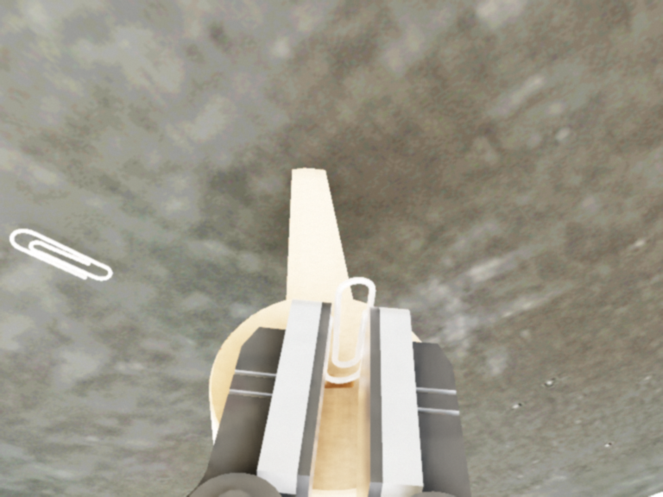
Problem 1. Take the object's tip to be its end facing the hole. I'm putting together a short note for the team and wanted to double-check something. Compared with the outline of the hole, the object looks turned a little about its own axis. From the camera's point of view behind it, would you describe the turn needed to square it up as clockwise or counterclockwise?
Clockwise
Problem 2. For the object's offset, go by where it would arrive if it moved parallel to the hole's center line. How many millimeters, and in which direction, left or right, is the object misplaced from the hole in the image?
2.8 mm, right
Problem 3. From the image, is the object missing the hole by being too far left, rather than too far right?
No
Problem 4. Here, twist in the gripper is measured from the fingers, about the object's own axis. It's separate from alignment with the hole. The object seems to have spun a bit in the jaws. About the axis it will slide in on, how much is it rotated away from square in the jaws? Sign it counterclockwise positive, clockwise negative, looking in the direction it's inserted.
13°
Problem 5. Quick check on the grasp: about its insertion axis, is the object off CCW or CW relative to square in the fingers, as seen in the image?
CCW
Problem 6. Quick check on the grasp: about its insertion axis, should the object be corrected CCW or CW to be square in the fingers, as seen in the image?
CW
